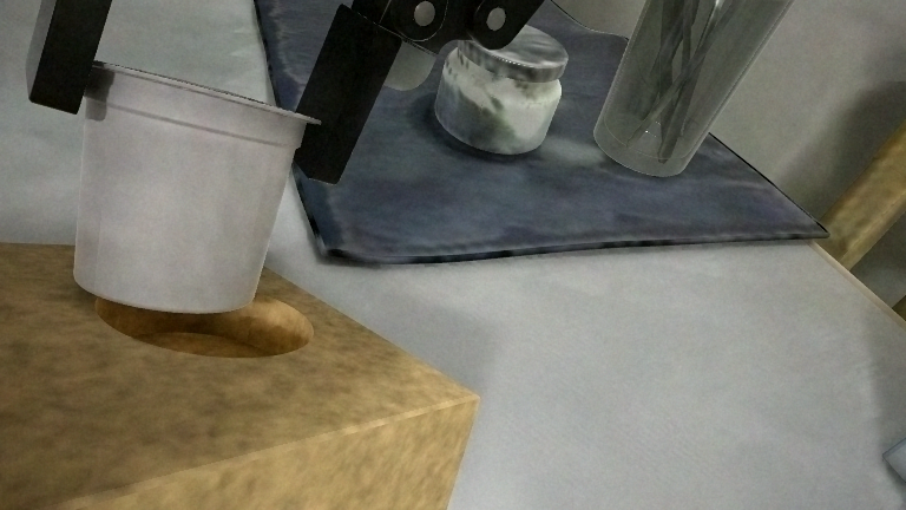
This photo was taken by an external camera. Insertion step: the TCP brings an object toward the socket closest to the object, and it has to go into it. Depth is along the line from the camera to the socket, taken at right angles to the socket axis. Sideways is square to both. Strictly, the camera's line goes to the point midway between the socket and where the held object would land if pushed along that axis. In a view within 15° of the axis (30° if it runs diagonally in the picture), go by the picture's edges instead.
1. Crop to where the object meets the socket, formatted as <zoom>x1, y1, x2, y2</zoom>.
<zoom>0, 10, 480, 490</zoom>
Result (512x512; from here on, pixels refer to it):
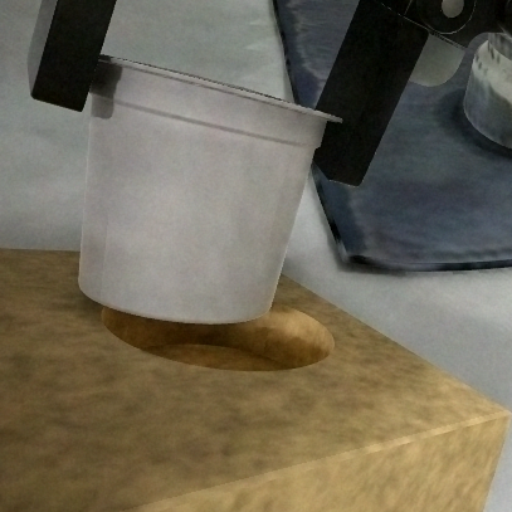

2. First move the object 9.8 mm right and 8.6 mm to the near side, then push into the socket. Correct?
Not yet. Swing the object's back end 3° to the near side, pivoting on its leading end. Then make that move, and push it straight in.

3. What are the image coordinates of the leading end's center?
[180, 296]

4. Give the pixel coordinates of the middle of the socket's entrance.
[226, 324]

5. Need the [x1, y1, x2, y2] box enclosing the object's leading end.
[77, 271, 270, 326]

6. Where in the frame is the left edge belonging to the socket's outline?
[103, 307]

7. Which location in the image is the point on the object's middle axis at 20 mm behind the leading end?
[196, 205]

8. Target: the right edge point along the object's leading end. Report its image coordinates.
[270, 308]

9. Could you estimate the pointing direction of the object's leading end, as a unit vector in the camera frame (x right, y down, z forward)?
[-0.24, 0.96, 0.14]

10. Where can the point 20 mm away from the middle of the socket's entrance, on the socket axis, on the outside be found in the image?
[245, 232]

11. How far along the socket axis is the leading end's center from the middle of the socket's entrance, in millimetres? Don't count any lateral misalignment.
1.6 mm

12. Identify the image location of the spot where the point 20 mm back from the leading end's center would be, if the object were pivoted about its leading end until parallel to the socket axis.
[197, 206]

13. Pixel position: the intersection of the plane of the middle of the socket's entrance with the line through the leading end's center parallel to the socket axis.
[178, 303]

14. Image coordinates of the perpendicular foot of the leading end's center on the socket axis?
[227, 317]
